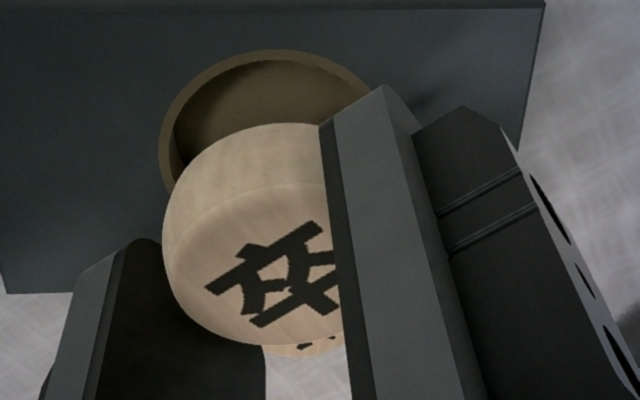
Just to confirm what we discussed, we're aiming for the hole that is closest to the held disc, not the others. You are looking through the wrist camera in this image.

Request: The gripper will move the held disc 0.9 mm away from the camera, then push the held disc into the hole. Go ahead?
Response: No. Swing the held disc's tail end 3° left and 10° towards the camera, pivoting on its leading end. Then make that move, and push it straight in.
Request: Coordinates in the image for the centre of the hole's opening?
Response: (277, 158)
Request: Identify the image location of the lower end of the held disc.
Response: (281, 203)
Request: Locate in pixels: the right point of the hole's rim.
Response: (383, 153)
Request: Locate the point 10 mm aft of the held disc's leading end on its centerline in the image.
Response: (290, 274)
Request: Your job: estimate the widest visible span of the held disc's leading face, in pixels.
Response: 220
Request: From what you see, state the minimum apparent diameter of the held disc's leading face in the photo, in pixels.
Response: 158
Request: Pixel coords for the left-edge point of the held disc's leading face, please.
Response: (170, 213)
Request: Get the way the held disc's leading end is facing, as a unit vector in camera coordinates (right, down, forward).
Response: [-0.13, -0.69, 0.71]
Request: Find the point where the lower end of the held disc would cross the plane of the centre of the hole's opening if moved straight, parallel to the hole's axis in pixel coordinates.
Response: (278, 152)
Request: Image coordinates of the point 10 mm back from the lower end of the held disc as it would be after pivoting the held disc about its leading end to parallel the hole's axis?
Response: (284, 262)
